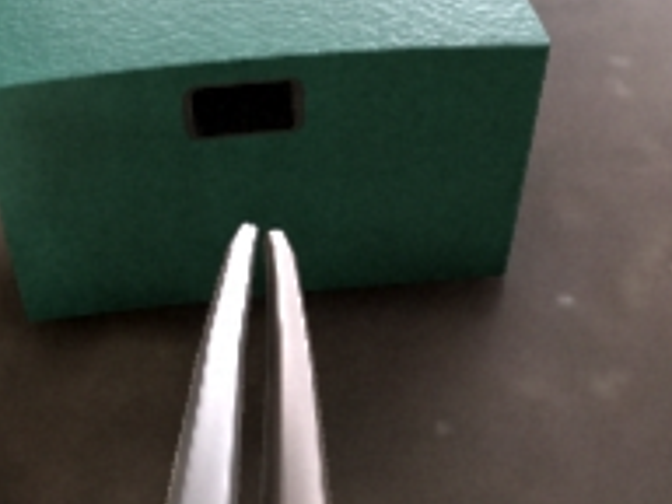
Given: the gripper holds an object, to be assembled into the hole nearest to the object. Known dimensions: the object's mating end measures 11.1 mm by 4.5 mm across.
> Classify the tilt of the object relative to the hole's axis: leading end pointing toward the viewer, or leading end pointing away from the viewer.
Away
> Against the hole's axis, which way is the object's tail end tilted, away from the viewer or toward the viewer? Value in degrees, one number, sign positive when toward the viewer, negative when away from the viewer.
10.3
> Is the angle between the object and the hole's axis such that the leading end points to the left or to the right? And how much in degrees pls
Right, 6.4°
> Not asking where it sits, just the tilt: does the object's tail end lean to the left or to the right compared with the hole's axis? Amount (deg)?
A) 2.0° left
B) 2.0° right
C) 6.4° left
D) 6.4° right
C
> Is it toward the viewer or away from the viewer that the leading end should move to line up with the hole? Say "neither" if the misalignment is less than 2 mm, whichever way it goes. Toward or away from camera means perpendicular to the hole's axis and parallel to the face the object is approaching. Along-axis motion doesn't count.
Away
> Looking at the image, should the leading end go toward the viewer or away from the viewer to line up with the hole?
Away
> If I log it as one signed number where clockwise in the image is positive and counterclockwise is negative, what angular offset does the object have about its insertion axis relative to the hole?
14.0°
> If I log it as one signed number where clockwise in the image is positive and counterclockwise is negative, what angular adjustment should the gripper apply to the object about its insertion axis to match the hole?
-14.0°
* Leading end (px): (261, 234)
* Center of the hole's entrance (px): (244, 109)
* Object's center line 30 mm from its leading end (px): (254, 400)
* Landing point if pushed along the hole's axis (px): (238, 94)
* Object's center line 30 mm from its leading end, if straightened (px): (293, 430)
